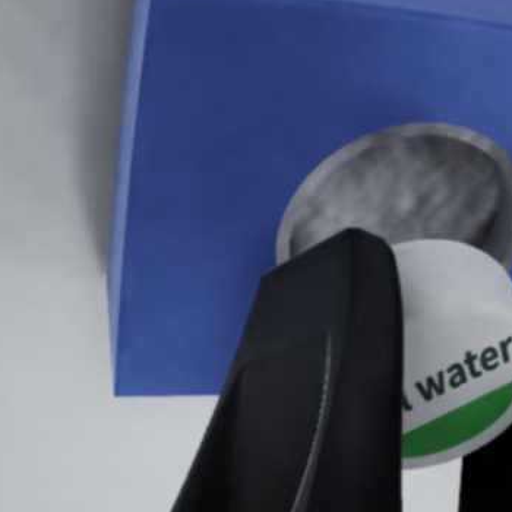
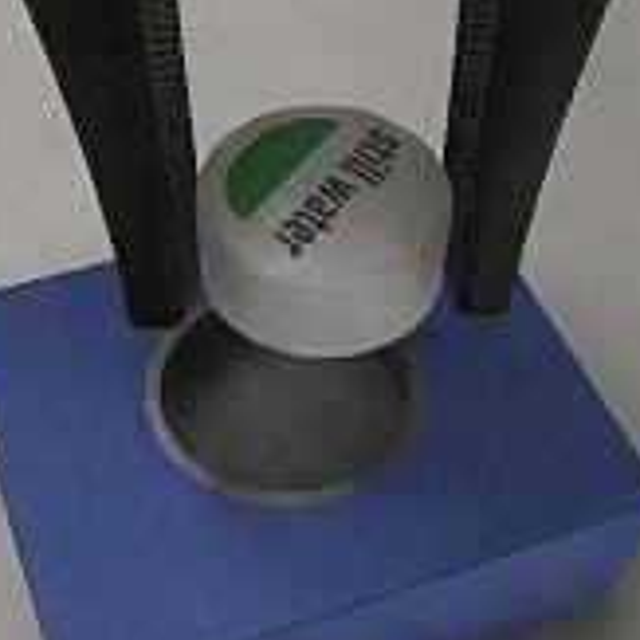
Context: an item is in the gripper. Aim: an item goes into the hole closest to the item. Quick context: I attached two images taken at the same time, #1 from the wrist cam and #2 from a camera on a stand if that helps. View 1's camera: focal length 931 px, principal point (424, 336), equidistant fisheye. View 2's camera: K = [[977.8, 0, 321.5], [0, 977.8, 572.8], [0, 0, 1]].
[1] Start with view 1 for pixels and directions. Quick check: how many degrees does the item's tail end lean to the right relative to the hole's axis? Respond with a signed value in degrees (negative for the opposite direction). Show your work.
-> Leading end at (409, 332)
10 mm back along its center line: (430, 382)
If it were straight, that would be at (430, 382)
The difference has a component of 0.1 px to the right
At about 7.7 px/mm, that's 0.1 / 7.7 = 0.0 mm
Its tail end leans asin(0.0 / 10) = 0° that way
=> 0
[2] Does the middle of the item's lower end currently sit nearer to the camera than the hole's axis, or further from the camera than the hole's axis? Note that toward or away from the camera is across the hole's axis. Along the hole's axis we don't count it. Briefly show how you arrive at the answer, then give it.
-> View 1: leading end at (409, 332), hole at (406, 239)
View 2: leading end at (321, 262), hole at (286, 385)
Let g be the gap along the axis, d the offset away from view 1's camera, and s the offset to the right in view 1
s ≈ -5.4 mm
In view 1 it looks 11.7 mm out along the axis: 0.64 g + 0.77 d + 0.02 s = 11.7
In view 2 it looks 4.7 mm across the axis (right is positive): -0.81 d - 0.59 s = 4.7
Solving: g = 20.7 mm, d = -1.9 mm
=> Nearer
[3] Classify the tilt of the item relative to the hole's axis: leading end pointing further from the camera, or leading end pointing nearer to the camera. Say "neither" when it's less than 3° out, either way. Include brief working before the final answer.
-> If it were straight, the item would be seen about 45° from end-on
It's seen about 45° from end-on
Its tail end leans 45 - 45 = 0°
=> neither
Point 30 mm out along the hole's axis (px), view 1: (470, 369)
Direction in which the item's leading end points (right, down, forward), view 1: [-0.29, -0.65, 0.70]
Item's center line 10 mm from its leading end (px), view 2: (324, 200)
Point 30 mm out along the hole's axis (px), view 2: (285, 225)
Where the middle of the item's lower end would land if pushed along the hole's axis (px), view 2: (317, 368)
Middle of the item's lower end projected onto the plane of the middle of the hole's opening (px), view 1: (371, 245)
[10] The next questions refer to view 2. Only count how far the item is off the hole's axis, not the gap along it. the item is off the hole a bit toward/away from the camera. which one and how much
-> away, 3.4 mm
